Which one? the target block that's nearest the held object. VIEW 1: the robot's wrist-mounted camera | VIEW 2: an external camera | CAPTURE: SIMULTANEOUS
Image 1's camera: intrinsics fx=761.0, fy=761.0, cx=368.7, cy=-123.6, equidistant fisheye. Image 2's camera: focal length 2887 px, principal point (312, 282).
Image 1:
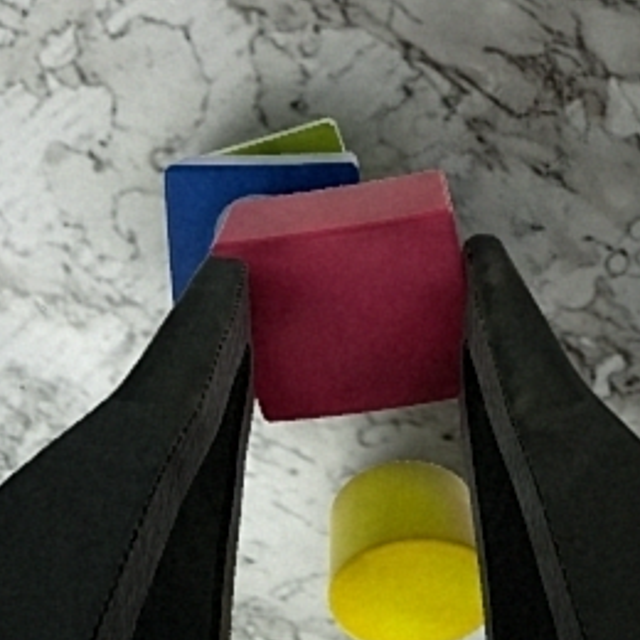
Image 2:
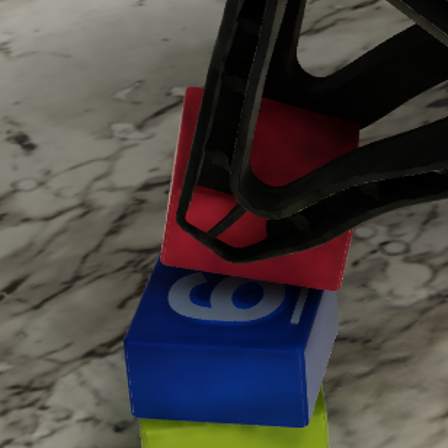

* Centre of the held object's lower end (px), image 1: (355, 274)
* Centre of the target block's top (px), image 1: (264, 258)
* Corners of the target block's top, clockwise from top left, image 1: (161, 164), (359, 160), (370, 343), (174, 345)
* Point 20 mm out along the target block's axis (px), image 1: (249, 294)
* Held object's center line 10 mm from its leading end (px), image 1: (353, 309)
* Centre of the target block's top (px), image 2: (230, 294)
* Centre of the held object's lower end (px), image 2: (255, 224)
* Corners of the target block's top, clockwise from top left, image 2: (161, 241), (336, 249), (303, 351), (119, 341)
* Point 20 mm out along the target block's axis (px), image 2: (221, 188)
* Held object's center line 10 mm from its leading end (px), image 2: (264, 176)
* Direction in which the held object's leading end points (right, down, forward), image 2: [-0.16, 0.78, 0.61]
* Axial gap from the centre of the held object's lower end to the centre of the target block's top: 5.1 mm
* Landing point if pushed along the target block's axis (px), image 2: (257, 250)
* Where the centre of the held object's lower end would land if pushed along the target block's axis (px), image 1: (354, 266)
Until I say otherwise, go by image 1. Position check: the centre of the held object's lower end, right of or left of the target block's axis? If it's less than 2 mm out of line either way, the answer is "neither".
Right
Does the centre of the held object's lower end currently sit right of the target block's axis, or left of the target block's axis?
Right
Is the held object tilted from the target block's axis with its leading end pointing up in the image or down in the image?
Up
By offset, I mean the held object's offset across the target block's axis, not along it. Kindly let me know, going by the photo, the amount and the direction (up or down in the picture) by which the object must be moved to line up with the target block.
Up, 1.0 mm
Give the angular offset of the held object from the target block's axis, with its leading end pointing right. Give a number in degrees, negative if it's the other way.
2
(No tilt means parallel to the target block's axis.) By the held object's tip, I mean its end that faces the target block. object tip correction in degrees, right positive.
-2
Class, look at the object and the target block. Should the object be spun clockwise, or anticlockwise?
clockwise
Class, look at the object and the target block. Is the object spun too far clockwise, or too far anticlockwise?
anticlockwise
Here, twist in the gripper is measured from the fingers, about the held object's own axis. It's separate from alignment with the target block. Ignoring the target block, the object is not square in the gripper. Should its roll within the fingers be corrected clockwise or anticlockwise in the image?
Clockwise
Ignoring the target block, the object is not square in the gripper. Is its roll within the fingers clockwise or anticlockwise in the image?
Anticlockwise
